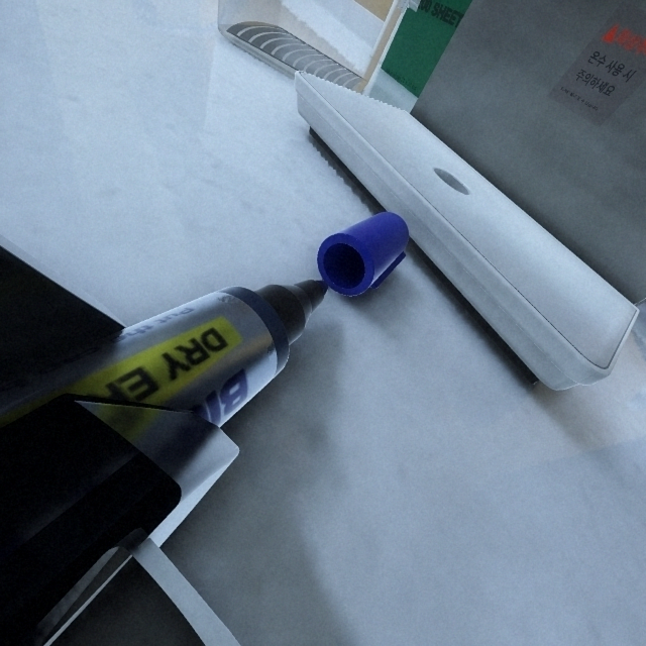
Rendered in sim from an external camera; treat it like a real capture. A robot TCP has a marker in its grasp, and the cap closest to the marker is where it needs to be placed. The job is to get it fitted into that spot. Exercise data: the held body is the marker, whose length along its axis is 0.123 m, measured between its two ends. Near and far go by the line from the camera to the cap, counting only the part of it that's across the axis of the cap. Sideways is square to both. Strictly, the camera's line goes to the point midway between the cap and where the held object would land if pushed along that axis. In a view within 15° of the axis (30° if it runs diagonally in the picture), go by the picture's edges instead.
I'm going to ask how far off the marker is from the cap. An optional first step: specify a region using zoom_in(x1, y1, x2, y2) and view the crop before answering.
zoom_in(240, 200, 390, 350)
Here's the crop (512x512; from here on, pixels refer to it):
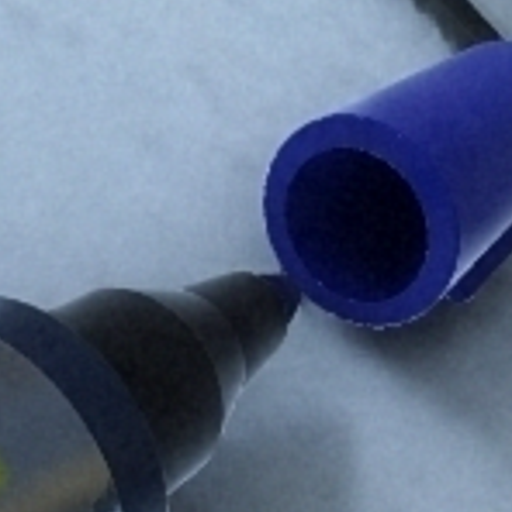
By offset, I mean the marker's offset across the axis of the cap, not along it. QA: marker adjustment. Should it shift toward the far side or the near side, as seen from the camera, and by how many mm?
Near side, 1.5 mm
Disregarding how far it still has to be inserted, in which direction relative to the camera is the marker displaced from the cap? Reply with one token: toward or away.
away
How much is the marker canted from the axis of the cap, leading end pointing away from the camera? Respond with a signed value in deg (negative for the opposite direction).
7
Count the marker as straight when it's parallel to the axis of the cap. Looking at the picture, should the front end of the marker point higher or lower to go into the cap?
higher
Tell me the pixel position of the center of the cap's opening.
[353, 227]
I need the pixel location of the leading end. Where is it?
[292, 287]
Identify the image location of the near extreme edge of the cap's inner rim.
[411, 185]
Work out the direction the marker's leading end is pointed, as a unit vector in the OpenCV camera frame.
[0.47, -0.40, 0.78]
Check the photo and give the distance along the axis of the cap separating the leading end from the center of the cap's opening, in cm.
0.91 cm
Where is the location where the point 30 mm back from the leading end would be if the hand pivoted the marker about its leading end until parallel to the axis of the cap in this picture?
[16, 491]
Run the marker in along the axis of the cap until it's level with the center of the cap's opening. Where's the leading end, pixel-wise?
[348, 245]
